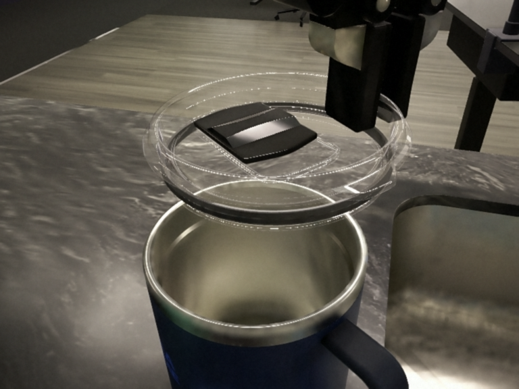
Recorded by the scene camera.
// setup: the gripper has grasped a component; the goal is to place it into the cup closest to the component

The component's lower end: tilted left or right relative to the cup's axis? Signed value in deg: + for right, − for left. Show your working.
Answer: Lower end at [275, 161]
10 mm back along its center line: [275, 137]
If it were straight, that would be at [276, 137]
The difference has a component of 0.5 px left
At about 2.85 px/mm, that's 0.5 / 2.85 = 0.2 mm
Its upper end leans asin(0.2 / 10) = 1° that way, so its lower end points right
So: 1

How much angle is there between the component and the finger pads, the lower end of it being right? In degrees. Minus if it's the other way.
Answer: 1

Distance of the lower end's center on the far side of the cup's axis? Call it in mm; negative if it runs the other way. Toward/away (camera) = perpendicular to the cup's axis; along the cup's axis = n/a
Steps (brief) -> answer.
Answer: Lower end at [275, 161], cup at [254, 238]
Gap along the axis ≈ 33.7 mm
Pushed straight in, it lands at [275, 232]
Its miss has a component of 6.4 px farther from the camera
Scale that way ≈ 1.62 px/mm
Offset = 6.4 / 1.62 = 4.0 mm
So: 4.0

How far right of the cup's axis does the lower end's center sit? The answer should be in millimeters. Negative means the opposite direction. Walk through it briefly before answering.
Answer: Lower end at [275, 161], cup at [254, 238]
Gap along the axis ≈ 33.7 mm
Pushed straight in, it lands at [275, 232]
Its miss has a component of 20.5 px right
Scale that way ≈ 2.46 px/mm
Offset = 20.5 / 2.46 = 8.3 mm
So: 8.3
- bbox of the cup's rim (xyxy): [150, 181, 360, 324]
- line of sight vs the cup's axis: 49°
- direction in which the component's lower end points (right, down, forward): [0.04, 0.82, 0.57]
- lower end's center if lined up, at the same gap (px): [252, 167]
